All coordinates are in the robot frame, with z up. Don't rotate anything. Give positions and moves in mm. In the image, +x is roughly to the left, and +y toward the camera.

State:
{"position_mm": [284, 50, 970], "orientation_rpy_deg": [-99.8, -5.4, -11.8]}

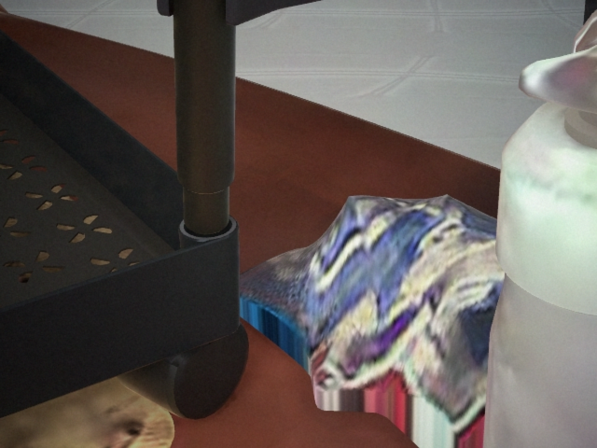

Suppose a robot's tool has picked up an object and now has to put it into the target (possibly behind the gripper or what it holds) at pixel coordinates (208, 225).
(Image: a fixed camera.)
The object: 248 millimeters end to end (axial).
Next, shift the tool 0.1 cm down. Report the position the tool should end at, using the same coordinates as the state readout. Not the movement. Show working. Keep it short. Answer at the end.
Now at [284, 50, 970]
Move by [0, 0, -1]
x: 284 + 0 = 284
y: 50 + 0 = 50
z: 970 - 1 = 969
=> [284, 50, 969]
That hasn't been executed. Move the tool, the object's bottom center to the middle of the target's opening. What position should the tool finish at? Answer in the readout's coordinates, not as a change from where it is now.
[284, 50, 968]
